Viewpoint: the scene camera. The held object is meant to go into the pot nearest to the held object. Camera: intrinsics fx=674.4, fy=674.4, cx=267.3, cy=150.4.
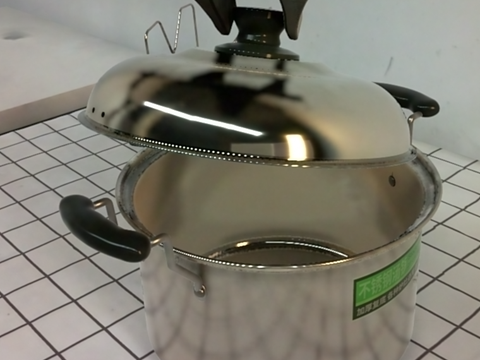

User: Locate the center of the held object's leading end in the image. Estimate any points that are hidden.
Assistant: [249, 130]
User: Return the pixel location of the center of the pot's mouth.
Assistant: [278, 173]
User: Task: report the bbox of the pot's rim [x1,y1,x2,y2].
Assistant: [120, 114, 438, 263]
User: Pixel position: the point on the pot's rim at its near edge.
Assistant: [283, 263]
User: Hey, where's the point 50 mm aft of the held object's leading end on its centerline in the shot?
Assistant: [257, 54]
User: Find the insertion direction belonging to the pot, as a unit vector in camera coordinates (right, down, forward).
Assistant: [0.02, 0.90, 0.43]
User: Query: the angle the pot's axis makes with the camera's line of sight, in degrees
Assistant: 63°
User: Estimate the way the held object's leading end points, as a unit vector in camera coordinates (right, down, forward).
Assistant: [-0.11, 0.98, 0.18]
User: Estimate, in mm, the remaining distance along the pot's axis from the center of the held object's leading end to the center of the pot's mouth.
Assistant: 42.0 mm
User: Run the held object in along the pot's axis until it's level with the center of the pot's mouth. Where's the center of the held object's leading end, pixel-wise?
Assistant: [250, 187]
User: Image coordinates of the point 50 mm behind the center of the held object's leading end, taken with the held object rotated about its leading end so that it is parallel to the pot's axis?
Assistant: [246, 57]
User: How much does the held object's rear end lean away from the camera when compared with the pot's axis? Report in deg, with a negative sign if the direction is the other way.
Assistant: 15
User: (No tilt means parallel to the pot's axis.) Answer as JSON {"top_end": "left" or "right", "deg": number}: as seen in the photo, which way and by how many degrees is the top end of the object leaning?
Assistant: {"top_end": "right", "deg": 8}
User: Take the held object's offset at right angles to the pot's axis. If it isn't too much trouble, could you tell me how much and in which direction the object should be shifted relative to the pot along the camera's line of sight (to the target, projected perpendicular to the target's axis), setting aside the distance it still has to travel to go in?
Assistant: 20.2 mm away from the camera
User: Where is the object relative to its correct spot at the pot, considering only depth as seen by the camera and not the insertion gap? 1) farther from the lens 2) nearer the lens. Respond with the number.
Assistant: 2
